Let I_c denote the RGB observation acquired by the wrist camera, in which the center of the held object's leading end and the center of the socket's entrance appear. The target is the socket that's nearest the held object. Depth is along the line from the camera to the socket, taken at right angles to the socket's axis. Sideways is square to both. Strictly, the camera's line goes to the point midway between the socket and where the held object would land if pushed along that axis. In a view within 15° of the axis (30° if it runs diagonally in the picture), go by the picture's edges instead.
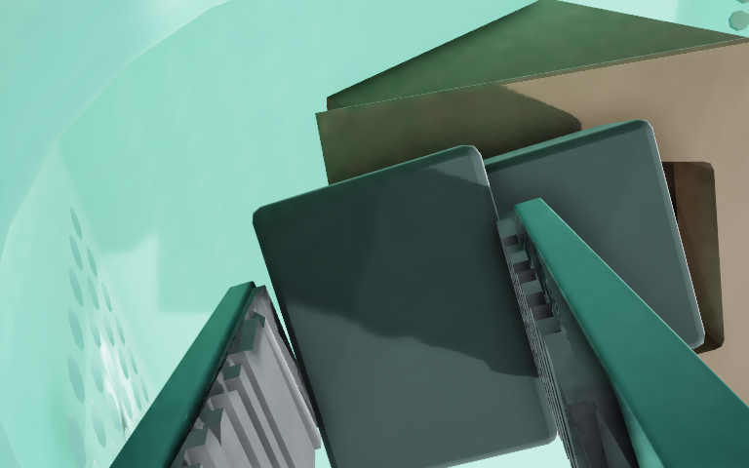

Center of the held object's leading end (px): x=478, y=259
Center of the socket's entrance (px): x=557, y=278
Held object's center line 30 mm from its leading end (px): x=490, y=291
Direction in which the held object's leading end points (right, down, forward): [0.10, -0.13, 0.99]
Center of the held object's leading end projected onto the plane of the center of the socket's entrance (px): x=477, y=253
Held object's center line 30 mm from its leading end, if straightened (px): x=489, y=308

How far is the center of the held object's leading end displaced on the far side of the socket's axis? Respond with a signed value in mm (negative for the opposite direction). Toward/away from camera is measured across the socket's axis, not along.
-11

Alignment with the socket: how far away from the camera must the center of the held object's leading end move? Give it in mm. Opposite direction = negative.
11

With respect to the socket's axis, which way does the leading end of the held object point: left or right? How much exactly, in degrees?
Left, 2°

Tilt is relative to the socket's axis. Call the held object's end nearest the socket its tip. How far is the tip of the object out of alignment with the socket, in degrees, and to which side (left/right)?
2 degrees, left

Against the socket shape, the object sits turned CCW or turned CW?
CCW

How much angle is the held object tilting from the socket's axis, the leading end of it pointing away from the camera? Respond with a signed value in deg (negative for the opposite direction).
5

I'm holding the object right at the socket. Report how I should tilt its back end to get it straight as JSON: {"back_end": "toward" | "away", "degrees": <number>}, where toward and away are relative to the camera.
{"back_end": "away", "degrees": 5}
